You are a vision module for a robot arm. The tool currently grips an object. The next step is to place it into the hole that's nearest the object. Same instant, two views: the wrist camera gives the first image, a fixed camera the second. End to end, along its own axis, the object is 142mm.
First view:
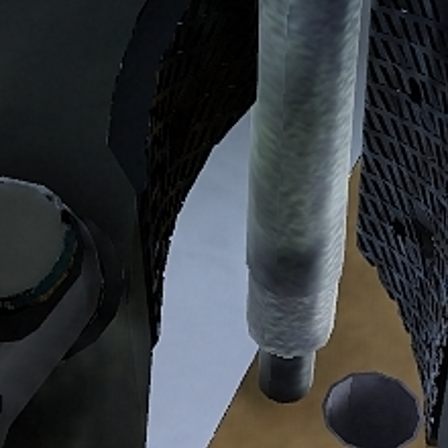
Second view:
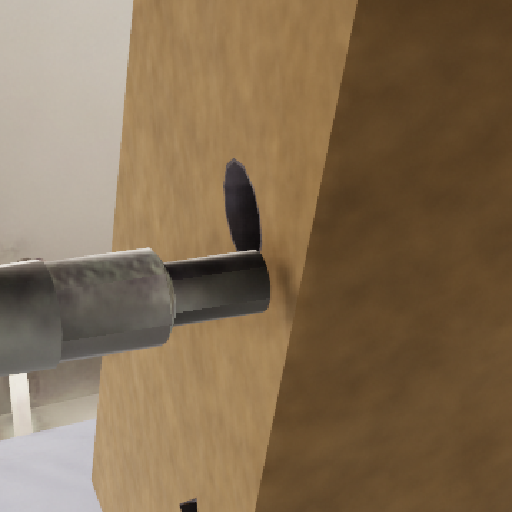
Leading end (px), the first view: (284, 380)
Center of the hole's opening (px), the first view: (372, 412)
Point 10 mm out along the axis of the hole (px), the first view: (382, 352)
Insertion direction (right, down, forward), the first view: [-0.06, 0.78, 0.63]
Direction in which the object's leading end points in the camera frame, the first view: [-0.04, 0.74, 0.67]
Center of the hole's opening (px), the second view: (242, 213)
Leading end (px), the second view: (259, 281)
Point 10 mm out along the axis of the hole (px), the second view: (145, 231)
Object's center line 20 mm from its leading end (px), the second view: (53, 312)
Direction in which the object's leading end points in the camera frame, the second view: [0.91, -0.12, 0.40]
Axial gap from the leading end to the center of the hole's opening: 1.9 mm
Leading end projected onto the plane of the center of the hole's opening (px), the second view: (277, 277)
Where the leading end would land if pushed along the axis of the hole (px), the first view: (283, 391)
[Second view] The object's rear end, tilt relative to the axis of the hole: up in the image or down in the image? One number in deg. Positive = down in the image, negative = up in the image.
-2
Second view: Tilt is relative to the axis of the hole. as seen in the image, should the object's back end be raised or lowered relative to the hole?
it should be lowered.
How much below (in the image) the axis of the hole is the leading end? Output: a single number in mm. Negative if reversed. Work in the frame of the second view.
6.7
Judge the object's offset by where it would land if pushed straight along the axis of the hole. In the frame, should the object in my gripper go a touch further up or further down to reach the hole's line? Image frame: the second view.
up
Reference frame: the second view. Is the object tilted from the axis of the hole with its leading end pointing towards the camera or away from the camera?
Away
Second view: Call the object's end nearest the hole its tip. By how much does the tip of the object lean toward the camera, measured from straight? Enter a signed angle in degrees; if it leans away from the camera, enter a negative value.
-3°
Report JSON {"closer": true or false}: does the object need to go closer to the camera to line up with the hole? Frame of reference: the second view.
{"closer": false}
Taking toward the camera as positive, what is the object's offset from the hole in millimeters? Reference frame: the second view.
7.4 mm
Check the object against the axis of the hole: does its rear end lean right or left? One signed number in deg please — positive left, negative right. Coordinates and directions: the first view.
1
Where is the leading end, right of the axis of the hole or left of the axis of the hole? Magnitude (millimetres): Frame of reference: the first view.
Left, 9.9 mm
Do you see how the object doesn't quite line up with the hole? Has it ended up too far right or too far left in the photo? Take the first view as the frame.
It's ended up too far left.
